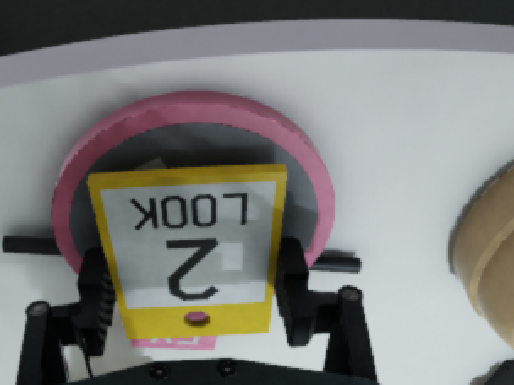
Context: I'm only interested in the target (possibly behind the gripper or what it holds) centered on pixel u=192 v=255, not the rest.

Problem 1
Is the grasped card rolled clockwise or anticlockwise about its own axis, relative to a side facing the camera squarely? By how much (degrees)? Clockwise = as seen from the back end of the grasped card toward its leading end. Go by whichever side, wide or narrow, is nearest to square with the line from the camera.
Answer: Anticlockwise, 1.2°
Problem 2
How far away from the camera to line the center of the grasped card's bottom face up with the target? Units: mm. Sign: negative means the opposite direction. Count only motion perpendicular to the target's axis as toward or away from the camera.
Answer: 6.1
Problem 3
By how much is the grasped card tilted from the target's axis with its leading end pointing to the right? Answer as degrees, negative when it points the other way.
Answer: 1.0
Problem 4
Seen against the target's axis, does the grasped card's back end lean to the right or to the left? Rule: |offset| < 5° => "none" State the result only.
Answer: none
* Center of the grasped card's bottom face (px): (192, 261)
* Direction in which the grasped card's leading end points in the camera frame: [-0.04, -0.75, 0.66]
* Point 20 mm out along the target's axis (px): (195, 300)
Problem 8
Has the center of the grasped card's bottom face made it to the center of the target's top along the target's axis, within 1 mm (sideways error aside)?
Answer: No
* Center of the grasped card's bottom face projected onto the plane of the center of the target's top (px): (191, 243)
